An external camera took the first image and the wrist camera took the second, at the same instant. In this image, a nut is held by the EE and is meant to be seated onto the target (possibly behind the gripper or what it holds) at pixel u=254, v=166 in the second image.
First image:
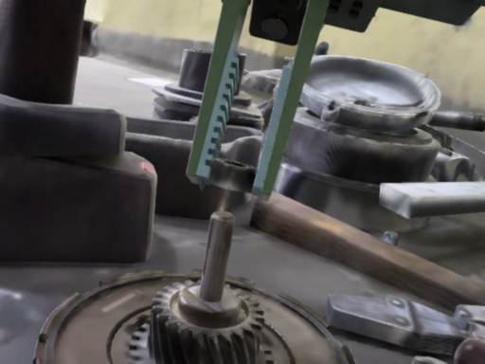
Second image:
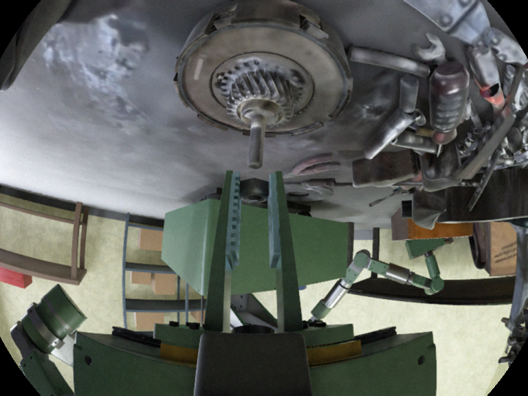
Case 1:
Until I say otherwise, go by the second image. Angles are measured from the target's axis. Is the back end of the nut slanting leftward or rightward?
It slants rightward.
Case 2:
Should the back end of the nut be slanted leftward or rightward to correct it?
It should be slanted leftward.
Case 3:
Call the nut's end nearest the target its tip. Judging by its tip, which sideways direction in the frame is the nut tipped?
Left
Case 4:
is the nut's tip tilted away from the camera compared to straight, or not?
yes
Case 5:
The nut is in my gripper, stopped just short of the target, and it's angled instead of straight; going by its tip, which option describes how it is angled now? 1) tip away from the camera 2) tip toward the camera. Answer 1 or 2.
1
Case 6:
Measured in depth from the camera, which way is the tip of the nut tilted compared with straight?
Away from the camera
